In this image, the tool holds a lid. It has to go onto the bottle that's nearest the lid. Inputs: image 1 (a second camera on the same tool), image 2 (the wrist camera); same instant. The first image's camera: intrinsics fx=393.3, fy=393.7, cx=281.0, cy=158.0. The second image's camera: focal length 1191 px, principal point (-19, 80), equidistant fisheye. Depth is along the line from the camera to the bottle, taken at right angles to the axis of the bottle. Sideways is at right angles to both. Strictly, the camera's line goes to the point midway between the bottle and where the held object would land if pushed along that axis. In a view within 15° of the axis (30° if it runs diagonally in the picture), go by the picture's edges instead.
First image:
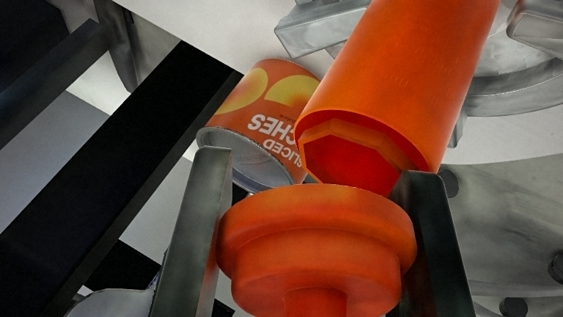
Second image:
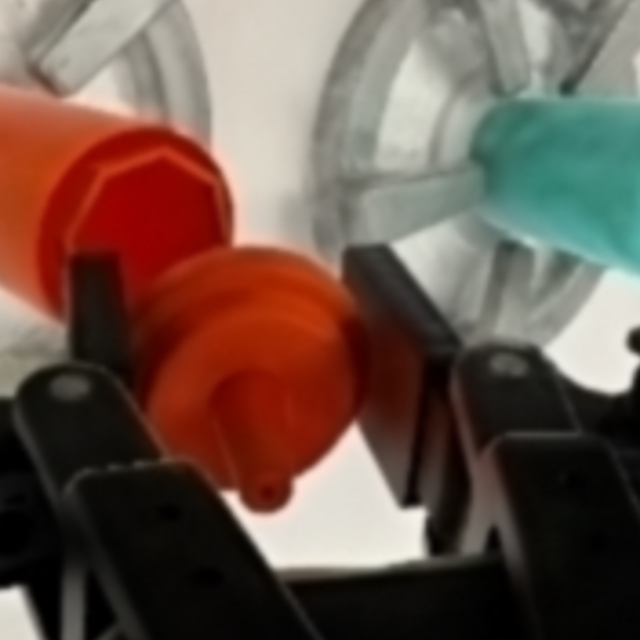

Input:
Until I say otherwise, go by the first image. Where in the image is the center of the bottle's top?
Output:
(351, 173)
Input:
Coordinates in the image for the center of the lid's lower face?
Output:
(313, 236)
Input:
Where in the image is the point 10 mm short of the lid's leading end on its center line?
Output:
(313, 290)
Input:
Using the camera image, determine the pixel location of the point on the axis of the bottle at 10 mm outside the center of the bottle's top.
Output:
(333, 207)
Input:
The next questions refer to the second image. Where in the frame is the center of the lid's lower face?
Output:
(238, 361)
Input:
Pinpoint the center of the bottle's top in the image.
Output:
(152, 244)
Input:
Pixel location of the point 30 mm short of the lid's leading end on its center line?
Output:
(275, 484)
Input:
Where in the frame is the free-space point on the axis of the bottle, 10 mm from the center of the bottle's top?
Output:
(187, 258)
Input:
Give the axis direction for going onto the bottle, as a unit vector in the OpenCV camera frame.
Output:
[-0.38, -0.08, 0.92]
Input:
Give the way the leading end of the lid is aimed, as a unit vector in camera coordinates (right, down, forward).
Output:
[0.05, -0.26, 0.96]
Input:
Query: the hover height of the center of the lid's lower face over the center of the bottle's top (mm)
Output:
22.5 mm
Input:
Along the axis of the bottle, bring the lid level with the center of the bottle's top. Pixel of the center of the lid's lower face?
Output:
(156, 319)
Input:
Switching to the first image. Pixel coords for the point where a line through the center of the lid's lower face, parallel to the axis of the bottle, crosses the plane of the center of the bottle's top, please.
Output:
(361, 146)
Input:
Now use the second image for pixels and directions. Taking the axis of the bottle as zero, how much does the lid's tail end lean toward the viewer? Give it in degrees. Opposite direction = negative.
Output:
+18
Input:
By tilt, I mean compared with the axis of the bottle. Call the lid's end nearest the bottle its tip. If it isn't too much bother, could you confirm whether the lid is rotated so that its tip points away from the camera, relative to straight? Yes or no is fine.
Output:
Yes
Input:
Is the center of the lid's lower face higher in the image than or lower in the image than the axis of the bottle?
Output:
Lower
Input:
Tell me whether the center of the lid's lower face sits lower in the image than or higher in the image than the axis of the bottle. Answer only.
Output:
Lower
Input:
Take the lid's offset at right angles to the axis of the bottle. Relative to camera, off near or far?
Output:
Far
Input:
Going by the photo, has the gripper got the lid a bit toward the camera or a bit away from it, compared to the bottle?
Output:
A bit away from the camera, 6.4 mm.
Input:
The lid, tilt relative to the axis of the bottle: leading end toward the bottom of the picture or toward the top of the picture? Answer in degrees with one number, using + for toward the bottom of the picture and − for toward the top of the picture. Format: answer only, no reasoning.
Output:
-20
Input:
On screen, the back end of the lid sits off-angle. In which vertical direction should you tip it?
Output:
Up
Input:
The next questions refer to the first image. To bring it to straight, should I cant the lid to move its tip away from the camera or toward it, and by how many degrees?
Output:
Tip toward the camera, 11°
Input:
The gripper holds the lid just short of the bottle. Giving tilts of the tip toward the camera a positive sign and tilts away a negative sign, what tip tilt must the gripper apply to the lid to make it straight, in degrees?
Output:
+11°
